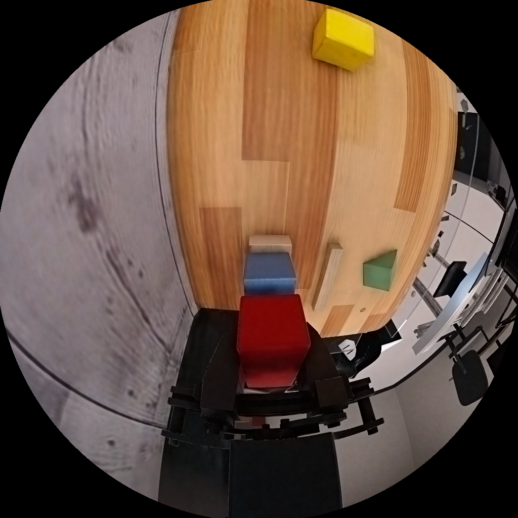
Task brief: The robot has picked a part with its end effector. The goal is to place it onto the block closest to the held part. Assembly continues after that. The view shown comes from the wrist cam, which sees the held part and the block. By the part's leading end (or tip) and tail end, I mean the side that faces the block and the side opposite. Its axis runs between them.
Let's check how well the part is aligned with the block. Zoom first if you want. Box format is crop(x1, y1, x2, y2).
crop(150, 230, 320, 400)
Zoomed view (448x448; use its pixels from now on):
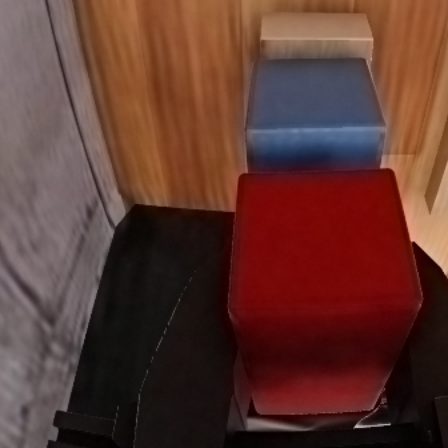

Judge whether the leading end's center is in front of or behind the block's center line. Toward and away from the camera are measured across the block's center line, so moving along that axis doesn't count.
Behind

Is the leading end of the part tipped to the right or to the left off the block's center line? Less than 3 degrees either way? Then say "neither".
neither

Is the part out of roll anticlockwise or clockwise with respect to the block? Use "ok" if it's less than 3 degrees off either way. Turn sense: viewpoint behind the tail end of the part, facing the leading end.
ok

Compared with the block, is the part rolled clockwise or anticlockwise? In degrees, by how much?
Anticlockwise, 1 degree
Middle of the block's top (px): (311, 221)
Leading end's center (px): (313, 257)
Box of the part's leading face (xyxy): [237, 164, 394, 316]
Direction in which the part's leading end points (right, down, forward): [-0.01, -0.56, 0.83]
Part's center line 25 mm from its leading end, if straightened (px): (318, 354)
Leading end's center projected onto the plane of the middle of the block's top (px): (312, 230)
